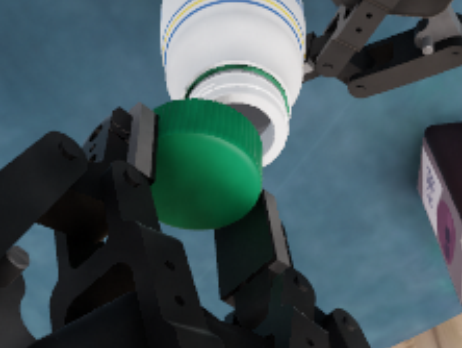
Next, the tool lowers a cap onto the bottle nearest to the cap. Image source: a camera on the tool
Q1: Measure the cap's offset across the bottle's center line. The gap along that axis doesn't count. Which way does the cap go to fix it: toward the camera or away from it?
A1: Away from the camera, 2.3 mm.
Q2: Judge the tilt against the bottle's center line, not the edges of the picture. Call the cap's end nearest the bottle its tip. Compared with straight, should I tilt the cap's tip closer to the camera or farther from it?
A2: Farther from the camera.
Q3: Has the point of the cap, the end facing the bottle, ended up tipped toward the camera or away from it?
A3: Toward the camera
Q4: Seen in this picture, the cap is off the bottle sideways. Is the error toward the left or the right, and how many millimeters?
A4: Toward the left, 12.7 mm
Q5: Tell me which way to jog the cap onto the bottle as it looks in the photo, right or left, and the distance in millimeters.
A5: Right, 12.7 millimeters
